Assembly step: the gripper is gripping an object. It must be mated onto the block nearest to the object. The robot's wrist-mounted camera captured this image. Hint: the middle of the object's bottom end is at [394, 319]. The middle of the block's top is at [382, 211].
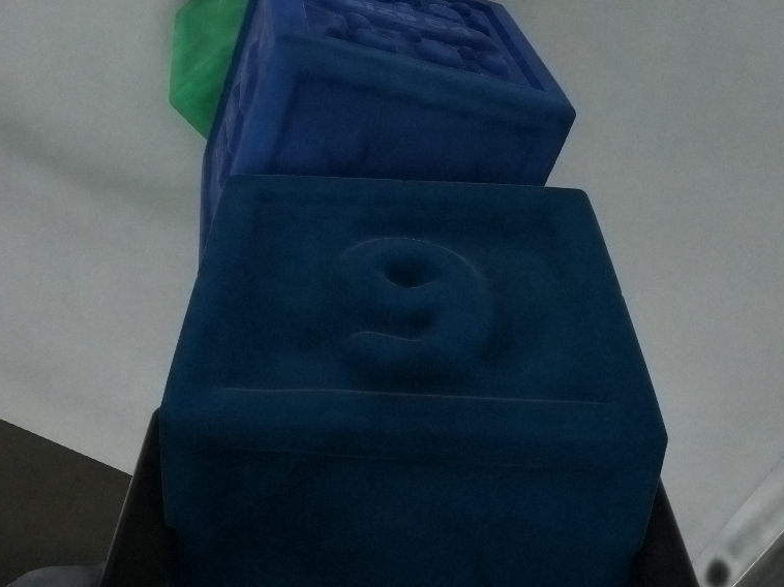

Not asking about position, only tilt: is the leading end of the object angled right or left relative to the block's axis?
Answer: right
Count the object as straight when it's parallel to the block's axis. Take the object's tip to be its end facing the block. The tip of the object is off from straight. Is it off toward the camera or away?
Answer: away
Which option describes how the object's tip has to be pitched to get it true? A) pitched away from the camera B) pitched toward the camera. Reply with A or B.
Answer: B
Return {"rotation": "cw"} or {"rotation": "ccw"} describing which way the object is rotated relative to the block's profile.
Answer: {"rotation": "ccw"}
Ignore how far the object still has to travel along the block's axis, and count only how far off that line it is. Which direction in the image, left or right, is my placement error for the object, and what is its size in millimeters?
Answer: Left, 2.3 mm
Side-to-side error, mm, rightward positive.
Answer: -2.3 mm
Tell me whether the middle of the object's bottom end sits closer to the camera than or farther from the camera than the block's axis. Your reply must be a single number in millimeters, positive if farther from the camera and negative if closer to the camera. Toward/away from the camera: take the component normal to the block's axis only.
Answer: +8.8
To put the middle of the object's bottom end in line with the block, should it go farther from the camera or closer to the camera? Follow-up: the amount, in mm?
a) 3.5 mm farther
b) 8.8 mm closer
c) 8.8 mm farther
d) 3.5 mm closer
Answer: b
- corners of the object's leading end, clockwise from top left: [224, 167], [588, 184], [541, 450], [232, 434]
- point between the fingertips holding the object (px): [392, 448]
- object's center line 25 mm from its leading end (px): [396, 426]
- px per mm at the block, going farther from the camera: 4.8
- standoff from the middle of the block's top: 19.1 mm
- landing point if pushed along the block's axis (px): [379, 254]
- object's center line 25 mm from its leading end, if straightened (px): [420, 427]
